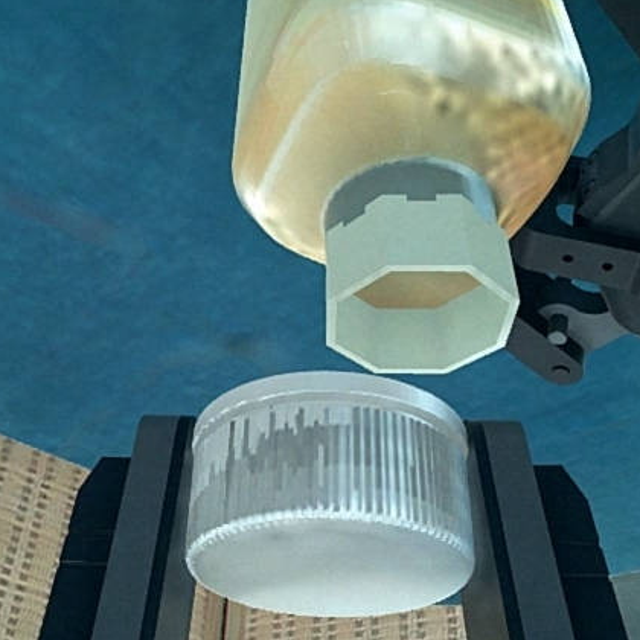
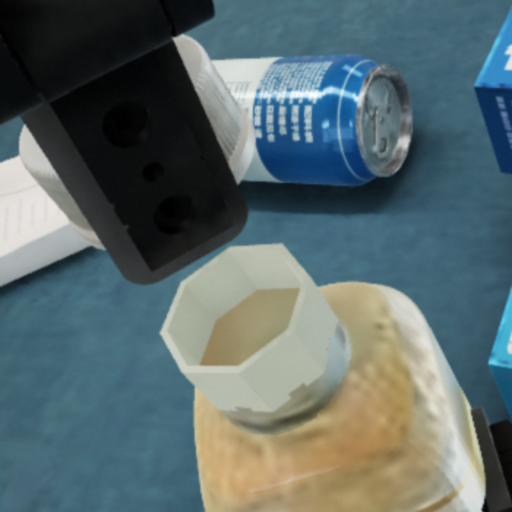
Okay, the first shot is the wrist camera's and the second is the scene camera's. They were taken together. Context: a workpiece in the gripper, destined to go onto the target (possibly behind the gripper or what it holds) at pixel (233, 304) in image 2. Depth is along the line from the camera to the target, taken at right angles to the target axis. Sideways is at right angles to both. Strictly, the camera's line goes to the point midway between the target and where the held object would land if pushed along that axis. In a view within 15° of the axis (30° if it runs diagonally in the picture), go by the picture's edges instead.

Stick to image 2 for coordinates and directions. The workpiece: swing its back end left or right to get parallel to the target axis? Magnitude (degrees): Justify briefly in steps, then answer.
Leading end at x=163, y=172
10 mm back along its center line: x=134, y=132
If it were straight, that would be at x=133, y=132
The difference has a component of 0.7 px right
At about 5.86 px/mm, that's 0.7 / 5.86 = 0.1 mm
Its back end leans asin(0.1 / 10) = 1° that way, so its leading end points left
Final answer: Left, 1°

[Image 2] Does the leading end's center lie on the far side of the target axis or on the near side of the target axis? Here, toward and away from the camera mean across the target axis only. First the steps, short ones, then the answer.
Image 2: leading end at x=163, y=172, target at x=233, y=304
Image 1: leading end at x=328, y=443, target at x=417, y=324
Let g be the gap along the axis, d the offset away from image 2's camera, and s the offset to the right in image 2
s ≈ 4.9 mm
In image 2 it looks 26.5 mm out along the axis: 0.73 g + 0.69 d - 0.01 s = 26.5
In image 1 it looks -13.4 mm across the axis (right is positive): -0.99 d + 0.13 s = -13.4
Solving: g = 23.0 mm, d = 14.2 mm
Final answer: Far side
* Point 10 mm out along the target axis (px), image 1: x=422, y=378
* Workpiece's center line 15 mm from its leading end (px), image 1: x=328, y=552
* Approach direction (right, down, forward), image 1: [0.04, -0.79, 0.62]
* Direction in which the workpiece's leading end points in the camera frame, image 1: [0.04, -0.78, 0.63]
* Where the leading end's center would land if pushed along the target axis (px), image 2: x=223, y=251
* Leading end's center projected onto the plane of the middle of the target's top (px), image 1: x=327, y=307

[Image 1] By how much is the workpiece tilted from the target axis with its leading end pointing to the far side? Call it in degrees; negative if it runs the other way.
+1
